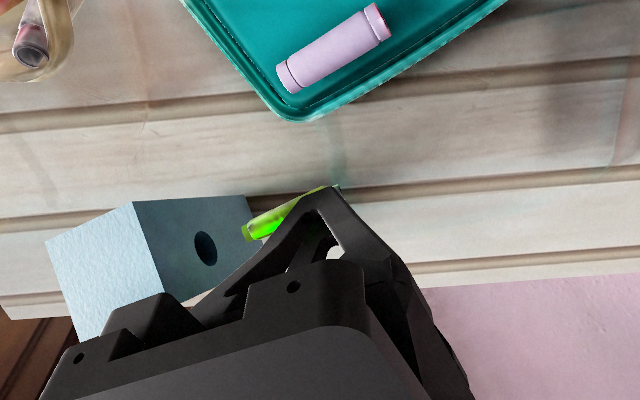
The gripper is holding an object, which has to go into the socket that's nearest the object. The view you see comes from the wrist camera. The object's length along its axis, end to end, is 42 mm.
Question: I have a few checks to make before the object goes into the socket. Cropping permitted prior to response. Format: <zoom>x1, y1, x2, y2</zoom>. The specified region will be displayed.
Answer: <zoom>150, 180, 290, 320</zoom>
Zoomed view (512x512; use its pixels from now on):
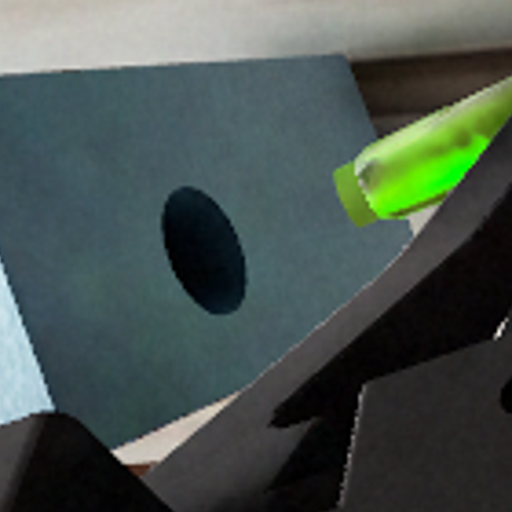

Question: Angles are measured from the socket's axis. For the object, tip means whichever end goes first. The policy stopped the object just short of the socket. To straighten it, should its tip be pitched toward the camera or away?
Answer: Its tip should be pitched away from the camera.

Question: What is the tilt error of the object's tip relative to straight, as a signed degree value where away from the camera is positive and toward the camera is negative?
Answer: -9.5°

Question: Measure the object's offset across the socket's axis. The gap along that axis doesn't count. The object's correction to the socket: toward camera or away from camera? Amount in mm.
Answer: Toward camera, 6 mm.

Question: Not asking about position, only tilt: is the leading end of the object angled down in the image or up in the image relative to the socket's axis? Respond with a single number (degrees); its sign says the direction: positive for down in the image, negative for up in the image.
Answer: +0.7

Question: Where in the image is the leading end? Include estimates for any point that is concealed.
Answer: [347, 198]

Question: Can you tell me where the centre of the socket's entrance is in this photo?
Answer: [205, 250]

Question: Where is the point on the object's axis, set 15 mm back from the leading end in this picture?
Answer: [471, 145]

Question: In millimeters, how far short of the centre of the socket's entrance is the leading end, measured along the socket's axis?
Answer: 15 mm

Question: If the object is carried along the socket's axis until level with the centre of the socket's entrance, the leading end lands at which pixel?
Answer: [234, 244]

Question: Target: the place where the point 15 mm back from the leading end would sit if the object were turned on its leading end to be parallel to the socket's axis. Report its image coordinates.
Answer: [466, 149]
